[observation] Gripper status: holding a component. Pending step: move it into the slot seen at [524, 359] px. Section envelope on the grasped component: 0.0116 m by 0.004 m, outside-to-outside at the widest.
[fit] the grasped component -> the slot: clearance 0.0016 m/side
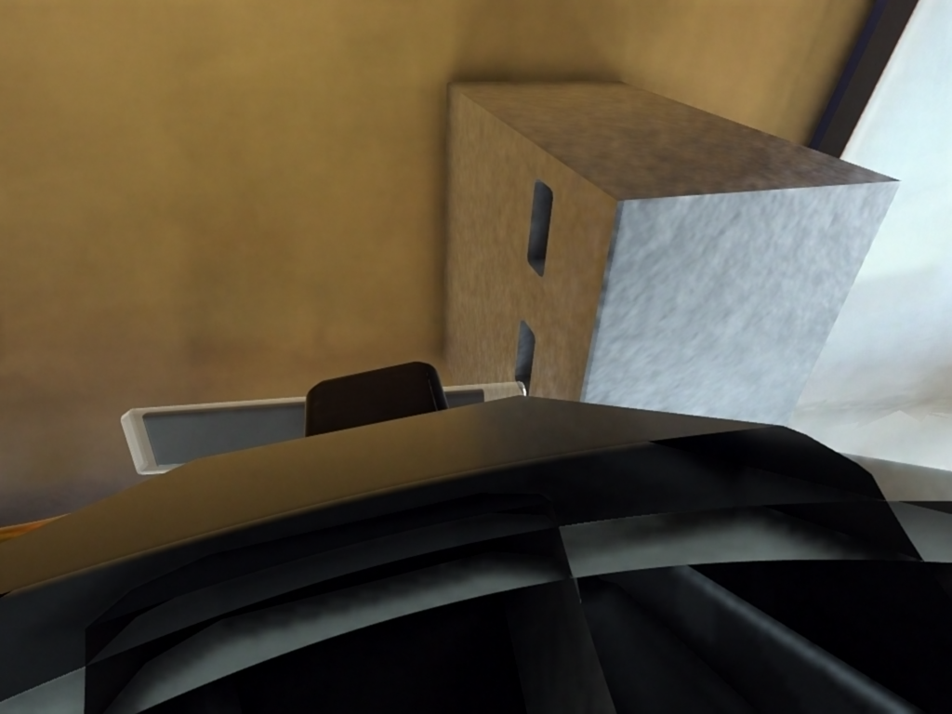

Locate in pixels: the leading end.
(525,414)
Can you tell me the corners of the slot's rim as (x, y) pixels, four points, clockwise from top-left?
(521,315), (535,336), (527,401), (514,379)
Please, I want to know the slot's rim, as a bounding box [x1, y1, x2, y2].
[514, 315, 535, 401]
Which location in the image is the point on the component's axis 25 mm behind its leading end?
(383,424)
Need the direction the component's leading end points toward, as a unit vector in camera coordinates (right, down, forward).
[1.00, -0.07, -0.01]
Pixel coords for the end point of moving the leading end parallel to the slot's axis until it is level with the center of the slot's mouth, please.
(546,410)
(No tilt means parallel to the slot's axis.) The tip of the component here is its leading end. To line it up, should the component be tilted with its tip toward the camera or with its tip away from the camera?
Tilt it 16° with its tip away from the camera.
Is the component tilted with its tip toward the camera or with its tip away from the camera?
It's tilted 16° with its tip toward the camera.
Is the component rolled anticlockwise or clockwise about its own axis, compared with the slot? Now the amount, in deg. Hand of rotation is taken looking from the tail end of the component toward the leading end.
anticlockwise, 16°
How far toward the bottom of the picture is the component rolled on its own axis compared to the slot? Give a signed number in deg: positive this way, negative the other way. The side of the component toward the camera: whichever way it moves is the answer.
-16
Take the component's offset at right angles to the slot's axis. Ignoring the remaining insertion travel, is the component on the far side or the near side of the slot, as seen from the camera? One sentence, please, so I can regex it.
It is on the near side.
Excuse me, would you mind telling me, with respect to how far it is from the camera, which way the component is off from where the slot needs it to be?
Too near the camera
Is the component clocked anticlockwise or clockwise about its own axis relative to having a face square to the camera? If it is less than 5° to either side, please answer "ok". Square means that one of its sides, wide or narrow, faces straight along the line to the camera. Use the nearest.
clockwise
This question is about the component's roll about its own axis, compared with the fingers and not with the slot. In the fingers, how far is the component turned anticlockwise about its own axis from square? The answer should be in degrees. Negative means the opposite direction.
14
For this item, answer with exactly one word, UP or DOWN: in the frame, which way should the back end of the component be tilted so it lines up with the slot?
DOWN
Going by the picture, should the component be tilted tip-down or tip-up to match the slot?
tip-up
